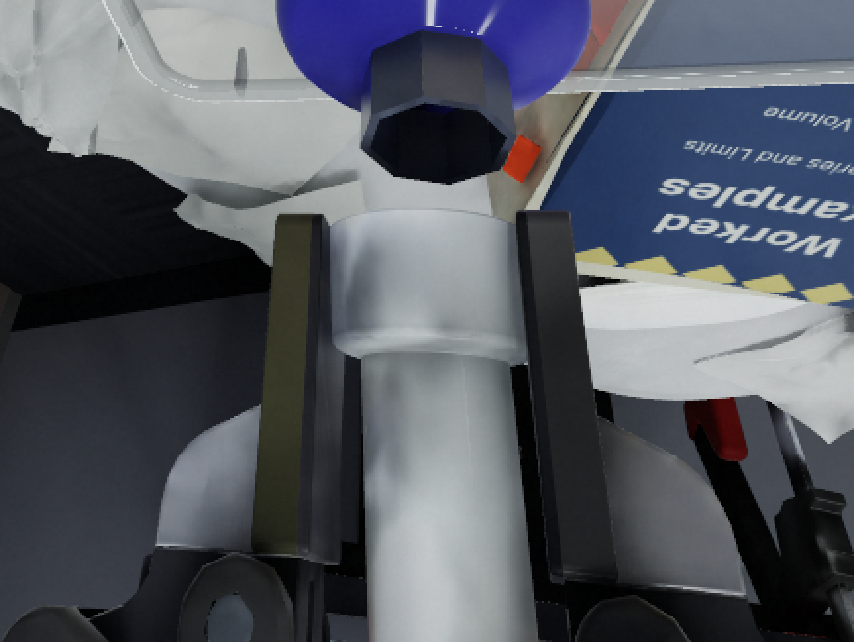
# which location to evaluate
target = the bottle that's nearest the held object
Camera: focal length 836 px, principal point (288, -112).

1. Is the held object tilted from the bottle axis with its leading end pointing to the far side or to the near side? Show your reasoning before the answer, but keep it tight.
If it were straight, the held object would be seen about 63° from end-on
It's seen about 76° from end-on
Its rear end leans 76 - 63 = 13° to the far side, so its leading end points to the near side
Answer: near side

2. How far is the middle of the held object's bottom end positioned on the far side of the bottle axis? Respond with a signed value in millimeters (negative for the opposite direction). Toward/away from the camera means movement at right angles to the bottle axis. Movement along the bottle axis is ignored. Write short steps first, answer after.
Leading end at (426, 233), bottle at (436, 143)
Gap along the axis ≈ 9.7 mm
Pushed straight on, it lands at (424, 172)
Its miss has a component of 29.4 px to the far side
Scale that way ≈ 3.71 px/mm
Offset = 29.4 / 3.71 = 7.9 mm
Answer: 7.9
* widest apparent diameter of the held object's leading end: 198 px
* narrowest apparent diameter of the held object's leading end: 50 px
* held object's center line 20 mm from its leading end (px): (431, 395)
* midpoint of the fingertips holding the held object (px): (426, 235)
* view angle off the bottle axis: 57°
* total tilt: 13°
